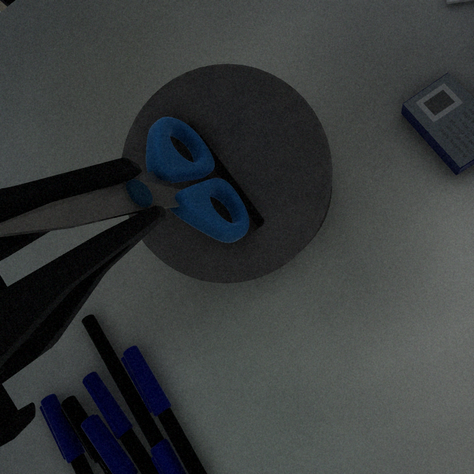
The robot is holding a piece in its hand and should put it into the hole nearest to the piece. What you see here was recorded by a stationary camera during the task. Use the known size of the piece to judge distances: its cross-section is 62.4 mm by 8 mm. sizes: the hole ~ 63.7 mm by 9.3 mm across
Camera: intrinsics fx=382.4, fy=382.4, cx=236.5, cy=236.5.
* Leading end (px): (218, 175)
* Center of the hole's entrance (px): (220, 176)
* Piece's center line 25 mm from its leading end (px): (197, 180)
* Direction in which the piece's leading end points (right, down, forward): [0.32, -0.23, 0.92]
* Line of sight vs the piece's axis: 21.8°

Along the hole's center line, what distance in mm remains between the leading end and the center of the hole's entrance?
Can't tell exactly when looking along the axis: about 0 to 6 mm. A look from the side would settle it.
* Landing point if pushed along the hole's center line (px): (220, 176)

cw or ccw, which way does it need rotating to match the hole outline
ccw

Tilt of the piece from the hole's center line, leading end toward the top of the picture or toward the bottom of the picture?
Up

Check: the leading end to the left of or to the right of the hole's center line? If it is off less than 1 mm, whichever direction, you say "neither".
neither

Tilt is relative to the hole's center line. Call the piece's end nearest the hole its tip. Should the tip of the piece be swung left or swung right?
It should be swung left.
